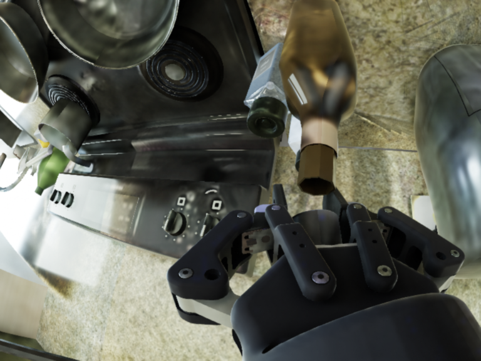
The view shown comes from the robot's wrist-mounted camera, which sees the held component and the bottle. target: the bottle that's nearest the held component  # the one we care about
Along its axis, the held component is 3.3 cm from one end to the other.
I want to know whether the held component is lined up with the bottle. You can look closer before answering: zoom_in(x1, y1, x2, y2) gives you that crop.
zoom_in(250, 160, 370, 280)
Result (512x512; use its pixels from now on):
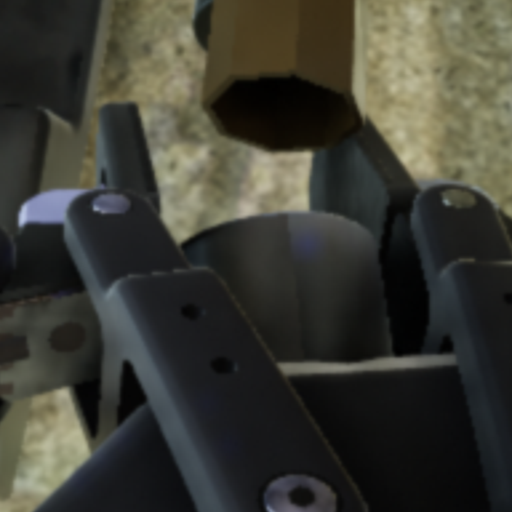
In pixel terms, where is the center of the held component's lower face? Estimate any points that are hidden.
(269, 255)
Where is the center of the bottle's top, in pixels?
(283, 114)
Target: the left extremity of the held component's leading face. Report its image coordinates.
(162, 264)
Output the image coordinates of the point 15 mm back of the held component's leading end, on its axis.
(279, 355)
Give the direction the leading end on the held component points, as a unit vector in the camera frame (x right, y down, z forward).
[0.04, -0.83, 0.56]
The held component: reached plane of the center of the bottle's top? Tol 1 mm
no
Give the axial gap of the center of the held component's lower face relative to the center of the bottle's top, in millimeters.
23.1 mm
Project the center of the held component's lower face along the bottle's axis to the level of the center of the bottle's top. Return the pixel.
(283, 115)
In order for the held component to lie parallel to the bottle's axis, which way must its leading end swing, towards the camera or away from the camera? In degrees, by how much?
towards, 2°
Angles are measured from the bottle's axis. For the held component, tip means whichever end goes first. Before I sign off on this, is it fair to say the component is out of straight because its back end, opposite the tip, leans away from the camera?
No
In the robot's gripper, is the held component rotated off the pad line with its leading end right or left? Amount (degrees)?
0°
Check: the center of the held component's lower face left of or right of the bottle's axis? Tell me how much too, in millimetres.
0.0 mm
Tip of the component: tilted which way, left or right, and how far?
12° to the left
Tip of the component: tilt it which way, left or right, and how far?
12° to the right
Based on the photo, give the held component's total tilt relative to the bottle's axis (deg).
12°
